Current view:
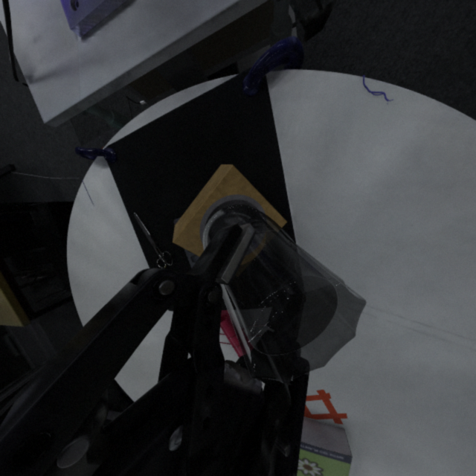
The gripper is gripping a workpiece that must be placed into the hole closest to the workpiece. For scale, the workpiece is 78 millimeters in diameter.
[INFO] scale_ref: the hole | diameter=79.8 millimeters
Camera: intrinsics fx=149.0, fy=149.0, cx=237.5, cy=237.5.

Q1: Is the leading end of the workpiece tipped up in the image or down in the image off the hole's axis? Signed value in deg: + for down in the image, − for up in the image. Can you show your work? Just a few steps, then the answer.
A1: Leading end at [237, 238]
50 mm back along its center line: [252, 259]
If it were straight, that would be at [255, 263]
The difference has a component of 3.6 px up in the image
At about 0.97 px/mm, that's 3.6 / 0.97 = 3.7 mm
Its rear end leans asin(3.7 / 50) = 4° that way, so its leading end points down in the image
Answer: 4
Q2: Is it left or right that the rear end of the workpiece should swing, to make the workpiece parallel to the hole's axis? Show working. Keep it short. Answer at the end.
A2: Leading end at [237, 238]
50 mm back along its center line: [252, 259]
If it were straight, that would be at [255, 263]
The difference has a component of 2.6 px left
At about 1.1 px/mm, that's 2.6 / 1.1 = 2.4 mm
Its rear end leans asin(2.4 / 50) = 3° that way, so its leading end points right
Answer: Right
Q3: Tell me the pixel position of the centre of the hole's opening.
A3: [235, 230]
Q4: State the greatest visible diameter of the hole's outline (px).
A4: 61 px
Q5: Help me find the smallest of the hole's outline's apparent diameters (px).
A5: 54 px
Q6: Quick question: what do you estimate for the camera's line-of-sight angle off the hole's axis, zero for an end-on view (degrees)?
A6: 29°
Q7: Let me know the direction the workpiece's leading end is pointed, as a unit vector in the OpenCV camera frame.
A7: [-0.27, -0.36, 0.89]
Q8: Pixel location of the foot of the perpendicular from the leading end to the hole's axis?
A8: [242, 238]
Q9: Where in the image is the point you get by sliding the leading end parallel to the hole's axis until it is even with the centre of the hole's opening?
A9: [231, 229]
